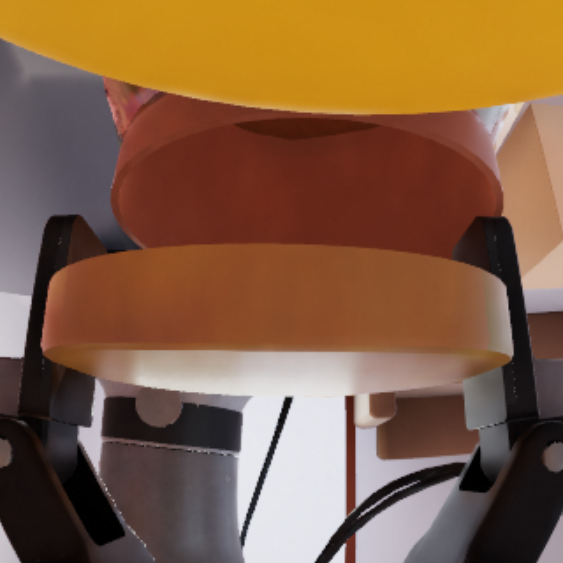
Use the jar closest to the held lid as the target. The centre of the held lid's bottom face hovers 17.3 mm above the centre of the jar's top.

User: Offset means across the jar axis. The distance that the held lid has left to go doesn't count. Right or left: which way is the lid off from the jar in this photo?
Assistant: It's off to the left.
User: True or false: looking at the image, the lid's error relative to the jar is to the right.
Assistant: False
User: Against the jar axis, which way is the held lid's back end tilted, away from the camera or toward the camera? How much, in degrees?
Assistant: away, 4°
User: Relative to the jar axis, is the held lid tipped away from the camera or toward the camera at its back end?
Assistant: away
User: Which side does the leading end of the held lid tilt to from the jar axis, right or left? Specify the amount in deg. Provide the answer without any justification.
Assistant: left, 1°
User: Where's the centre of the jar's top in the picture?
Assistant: (306, 230)
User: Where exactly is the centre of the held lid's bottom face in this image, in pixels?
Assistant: (277, 317)
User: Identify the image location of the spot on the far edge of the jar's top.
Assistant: (302, 293)
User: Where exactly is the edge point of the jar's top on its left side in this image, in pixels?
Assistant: (116, 222)
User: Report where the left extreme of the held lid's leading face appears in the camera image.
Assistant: (66, 306)
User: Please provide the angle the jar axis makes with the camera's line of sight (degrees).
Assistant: 65°
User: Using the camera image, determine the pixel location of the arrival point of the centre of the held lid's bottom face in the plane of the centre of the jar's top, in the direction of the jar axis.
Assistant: (280, 230)
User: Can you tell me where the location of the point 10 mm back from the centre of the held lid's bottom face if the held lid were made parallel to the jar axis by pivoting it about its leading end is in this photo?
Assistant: (275, 372)
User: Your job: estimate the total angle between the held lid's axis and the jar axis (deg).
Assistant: 4°
